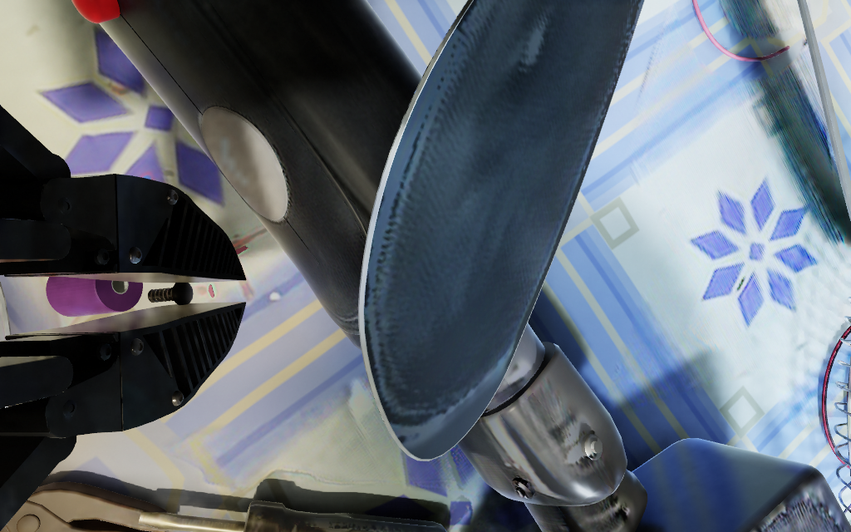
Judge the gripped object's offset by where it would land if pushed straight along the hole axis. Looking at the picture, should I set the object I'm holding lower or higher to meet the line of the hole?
higher

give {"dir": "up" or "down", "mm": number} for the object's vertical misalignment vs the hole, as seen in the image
{"dir": "down", "mm": 5}

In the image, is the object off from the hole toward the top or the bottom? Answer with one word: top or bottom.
bottom

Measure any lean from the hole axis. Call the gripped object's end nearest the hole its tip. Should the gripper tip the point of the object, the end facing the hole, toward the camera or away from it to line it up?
Away from it
